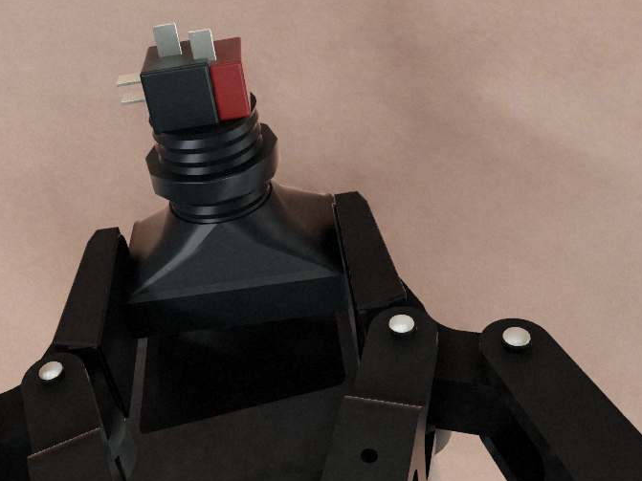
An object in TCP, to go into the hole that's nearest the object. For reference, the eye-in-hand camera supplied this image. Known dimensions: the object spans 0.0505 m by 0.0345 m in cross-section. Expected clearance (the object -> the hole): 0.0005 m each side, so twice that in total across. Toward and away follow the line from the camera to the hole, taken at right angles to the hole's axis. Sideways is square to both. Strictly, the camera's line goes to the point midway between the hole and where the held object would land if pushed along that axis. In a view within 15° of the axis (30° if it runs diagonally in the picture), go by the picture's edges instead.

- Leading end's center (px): [238, 280]
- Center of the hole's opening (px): [237, 350]
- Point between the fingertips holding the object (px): [232, 240]
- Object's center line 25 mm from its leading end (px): [220, 192]
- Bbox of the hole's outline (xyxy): [138, 272, 346, 435]
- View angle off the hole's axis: 44.0 deg
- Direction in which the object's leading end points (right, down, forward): [0.17, 0.85, 0.50]
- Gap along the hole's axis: 17.6 mm
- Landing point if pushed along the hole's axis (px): [263, 326]
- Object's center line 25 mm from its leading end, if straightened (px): [198, 205]

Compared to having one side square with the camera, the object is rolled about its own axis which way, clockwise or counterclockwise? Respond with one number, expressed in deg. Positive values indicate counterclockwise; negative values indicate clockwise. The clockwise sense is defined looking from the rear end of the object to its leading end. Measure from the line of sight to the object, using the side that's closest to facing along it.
-7.3

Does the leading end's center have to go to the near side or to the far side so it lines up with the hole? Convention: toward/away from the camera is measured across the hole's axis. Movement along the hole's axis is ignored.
Near side

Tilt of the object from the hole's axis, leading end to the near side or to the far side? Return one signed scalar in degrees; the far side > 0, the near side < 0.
-3.8

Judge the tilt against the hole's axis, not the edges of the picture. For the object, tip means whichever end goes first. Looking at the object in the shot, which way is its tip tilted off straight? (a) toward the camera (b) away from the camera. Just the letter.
a

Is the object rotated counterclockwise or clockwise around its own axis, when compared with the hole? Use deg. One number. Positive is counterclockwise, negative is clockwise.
0.8
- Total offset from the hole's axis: 9.0 mm
